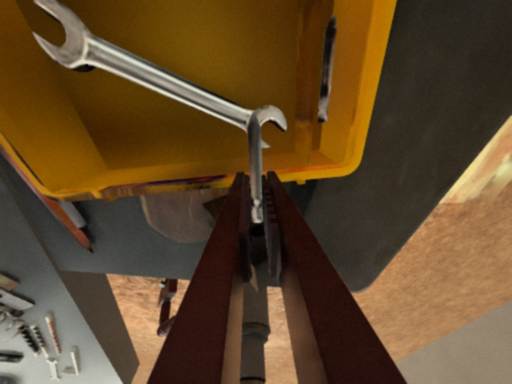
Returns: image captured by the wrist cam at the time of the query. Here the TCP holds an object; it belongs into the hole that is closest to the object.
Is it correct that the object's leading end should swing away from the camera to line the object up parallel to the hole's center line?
yes
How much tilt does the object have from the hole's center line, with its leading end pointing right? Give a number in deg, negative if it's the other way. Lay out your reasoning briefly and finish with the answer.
Leading end at (257, 220)
50 mm back along its center line: (253, 121)
If it were straight, that would be at (245, 119)
The difference has a component of 8.4 px right
At about 2.34 px/mm, that's 8.4 / 2.34 = 3.6 mm
Its back end leans asin(3.6 / 50) = 4° that way, so its leading end points left
Answer: -4
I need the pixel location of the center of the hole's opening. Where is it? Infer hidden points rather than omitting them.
(257, 230)
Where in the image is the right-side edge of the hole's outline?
(266, 229)
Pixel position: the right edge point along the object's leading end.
(263, 220)
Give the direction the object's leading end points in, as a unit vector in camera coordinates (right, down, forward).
[0.04, 0.96, 0.27]
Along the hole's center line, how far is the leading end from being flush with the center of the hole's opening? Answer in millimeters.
7.2 mm
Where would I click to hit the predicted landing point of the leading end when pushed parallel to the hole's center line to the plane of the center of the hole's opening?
(258, 231)
